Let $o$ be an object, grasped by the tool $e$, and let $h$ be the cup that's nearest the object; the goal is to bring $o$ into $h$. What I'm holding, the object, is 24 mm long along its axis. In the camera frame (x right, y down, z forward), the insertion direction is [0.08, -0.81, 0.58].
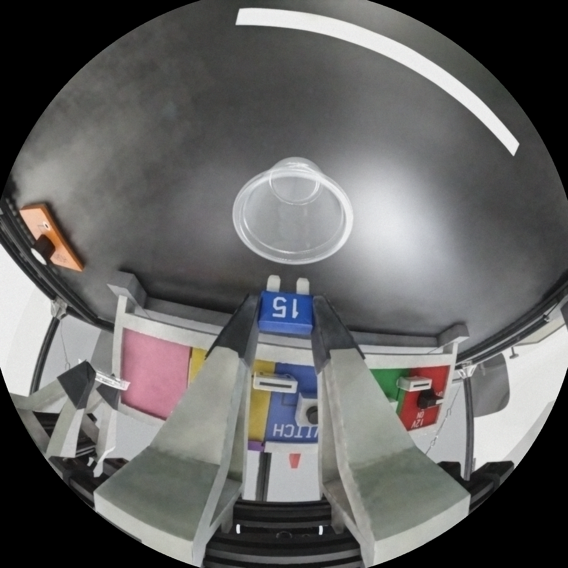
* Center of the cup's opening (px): (292, 225)
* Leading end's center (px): (288, 276)
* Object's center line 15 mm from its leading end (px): (286, 308)
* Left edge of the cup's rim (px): (240, 222)
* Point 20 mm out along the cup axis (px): (288, 268)
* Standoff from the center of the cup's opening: 5.2 mm
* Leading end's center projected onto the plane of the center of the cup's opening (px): (289, 267)
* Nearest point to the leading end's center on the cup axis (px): (291, 234)
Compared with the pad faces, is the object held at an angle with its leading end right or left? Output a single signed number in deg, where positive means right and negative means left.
3.4
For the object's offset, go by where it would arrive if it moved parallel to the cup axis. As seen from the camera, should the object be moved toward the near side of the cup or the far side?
near
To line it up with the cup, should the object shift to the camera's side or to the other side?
the camera's side
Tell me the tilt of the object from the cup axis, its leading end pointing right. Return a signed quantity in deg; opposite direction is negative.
-0.5
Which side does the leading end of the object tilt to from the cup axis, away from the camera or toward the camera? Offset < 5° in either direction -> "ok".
ok
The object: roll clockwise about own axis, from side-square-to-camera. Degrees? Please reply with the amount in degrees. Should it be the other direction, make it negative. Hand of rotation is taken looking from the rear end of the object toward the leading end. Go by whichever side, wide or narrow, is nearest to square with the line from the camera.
2.2
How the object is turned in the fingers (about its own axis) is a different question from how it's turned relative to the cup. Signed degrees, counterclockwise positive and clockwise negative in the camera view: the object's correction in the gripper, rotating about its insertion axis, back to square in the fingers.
2.7°
